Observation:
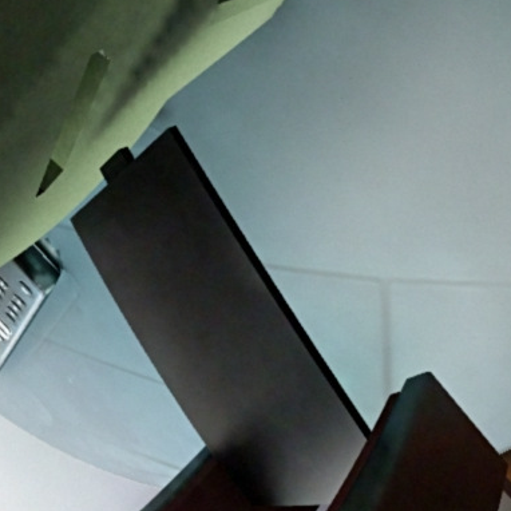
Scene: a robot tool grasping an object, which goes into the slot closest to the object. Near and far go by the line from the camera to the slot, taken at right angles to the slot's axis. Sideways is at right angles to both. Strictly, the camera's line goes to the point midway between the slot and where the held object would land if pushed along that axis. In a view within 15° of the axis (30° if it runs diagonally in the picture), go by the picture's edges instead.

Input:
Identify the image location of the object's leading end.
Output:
(113, 157)

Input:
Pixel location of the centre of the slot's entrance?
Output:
(72, 128)

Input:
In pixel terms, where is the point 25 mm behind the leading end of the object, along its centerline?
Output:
(206, 315)

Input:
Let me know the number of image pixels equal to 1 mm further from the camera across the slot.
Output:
2.3

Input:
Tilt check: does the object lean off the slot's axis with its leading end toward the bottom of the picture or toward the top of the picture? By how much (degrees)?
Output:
19 degrees up
